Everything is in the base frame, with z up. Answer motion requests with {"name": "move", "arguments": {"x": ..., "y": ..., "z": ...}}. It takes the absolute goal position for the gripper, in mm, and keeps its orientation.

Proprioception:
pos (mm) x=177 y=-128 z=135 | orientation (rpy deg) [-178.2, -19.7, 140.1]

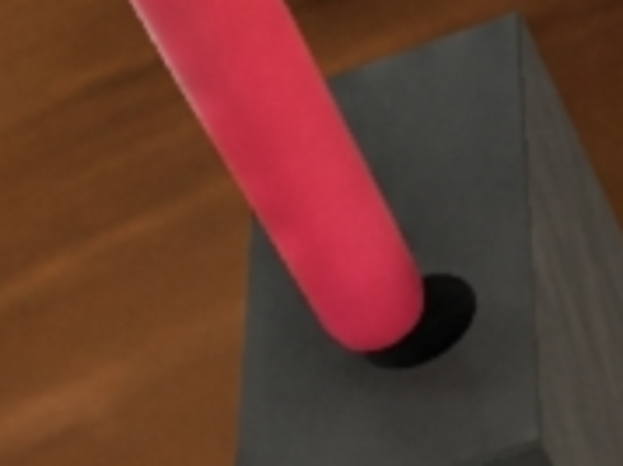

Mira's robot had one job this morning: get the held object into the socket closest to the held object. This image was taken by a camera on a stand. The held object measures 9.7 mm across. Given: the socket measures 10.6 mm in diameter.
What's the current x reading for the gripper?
177
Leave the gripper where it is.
{"name": "move", "arguments": {"x": 177, "y": -128, "z": 135}}
